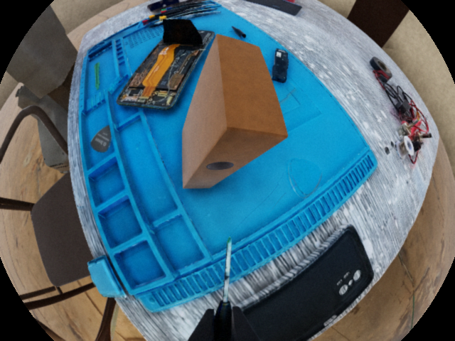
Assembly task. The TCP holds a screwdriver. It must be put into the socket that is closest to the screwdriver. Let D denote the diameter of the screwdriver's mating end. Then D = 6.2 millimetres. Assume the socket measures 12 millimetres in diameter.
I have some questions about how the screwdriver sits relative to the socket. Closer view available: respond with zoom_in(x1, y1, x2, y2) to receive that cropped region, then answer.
zoom_in(150, 150, 330, 330)
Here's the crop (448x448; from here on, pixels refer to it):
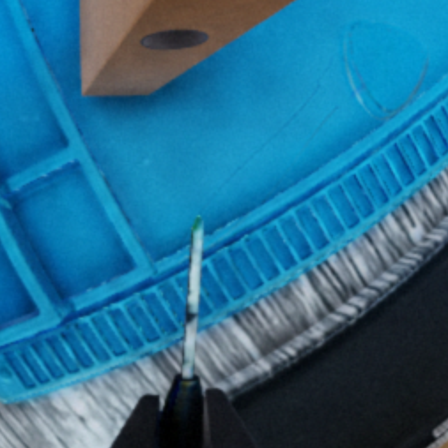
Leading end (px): (198, 214)
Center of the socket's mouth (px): (174, 40)
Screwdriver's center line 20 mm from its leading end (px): (191, 314)
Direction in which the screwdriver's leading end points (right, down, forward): [0.07, -0.93, 0.37]
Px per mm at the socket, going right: 5.2
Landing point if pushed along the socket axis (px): (183, 45)
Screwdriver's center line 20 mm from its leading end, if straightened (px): (208, 310)
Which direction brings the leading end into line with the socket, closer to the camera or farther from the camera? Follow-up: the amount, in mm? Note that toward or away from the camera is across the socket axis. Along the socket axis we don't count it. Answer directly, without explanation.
4.0 mm closer
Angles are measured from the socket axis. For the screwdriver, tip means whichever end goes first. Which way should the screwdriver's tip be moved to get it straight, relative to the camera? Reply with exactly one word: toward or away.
toward
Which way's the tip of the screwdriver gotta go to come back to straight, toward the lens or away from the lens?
Toward
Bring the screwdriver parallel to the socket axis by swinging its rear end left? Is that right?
No
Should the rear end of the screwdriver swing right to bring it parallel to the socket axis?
Yes
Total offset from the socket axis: 4.4 mm
